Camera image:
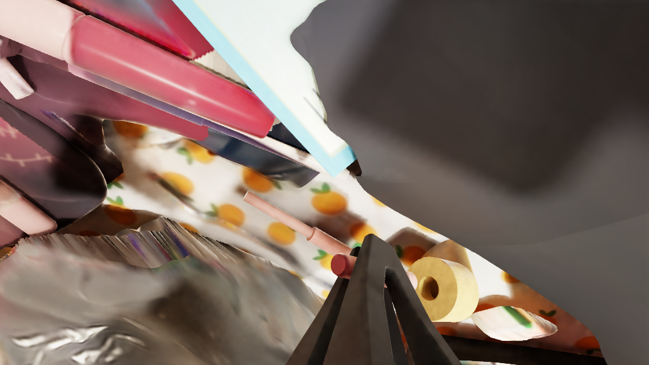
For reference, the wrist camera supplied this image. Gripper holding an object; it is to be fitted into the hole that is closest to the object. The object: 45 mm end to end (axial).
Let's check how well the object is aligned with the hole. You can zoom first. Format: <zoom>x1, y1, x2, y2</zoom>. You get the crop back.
<zoom>380, 240, 480, 340</zoom>
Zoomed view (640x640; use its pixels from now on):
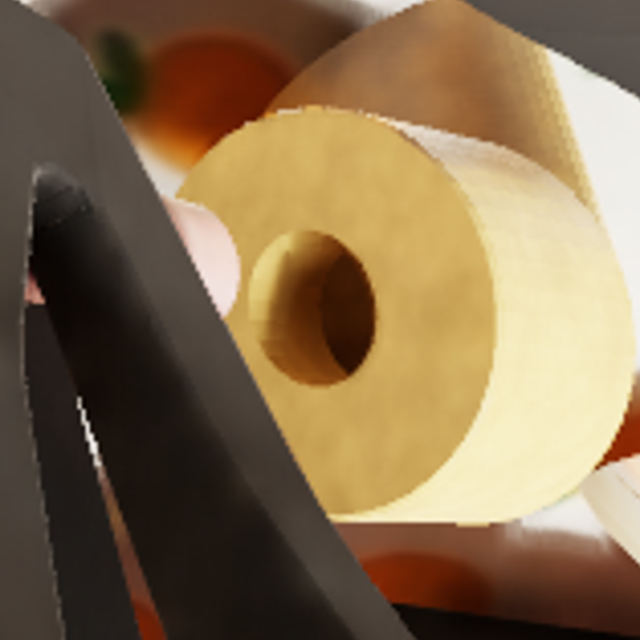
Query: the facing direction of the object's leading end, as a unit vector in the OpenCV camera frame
[0.72, 0.32, 0.61]
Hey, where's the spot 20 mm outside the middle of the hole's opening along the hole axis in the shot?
(156, 287)
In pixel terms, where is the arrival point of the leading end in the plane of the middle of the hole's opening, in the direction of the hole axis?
(342, 290)
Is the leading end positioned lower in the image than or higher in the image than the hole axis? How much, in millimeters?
2 mm higher
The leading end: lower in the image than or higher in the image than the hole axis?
higher
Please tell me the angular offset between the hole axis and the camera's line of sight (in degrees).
31
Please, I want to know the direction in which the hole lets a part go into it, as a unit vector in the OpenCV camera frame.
[0.73, 0.26, 0.64]
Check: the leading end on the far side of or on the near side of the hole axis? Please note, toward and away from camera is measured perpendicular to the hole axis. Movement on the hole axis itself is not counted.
near side
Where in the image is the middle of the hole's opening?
(311, 307)
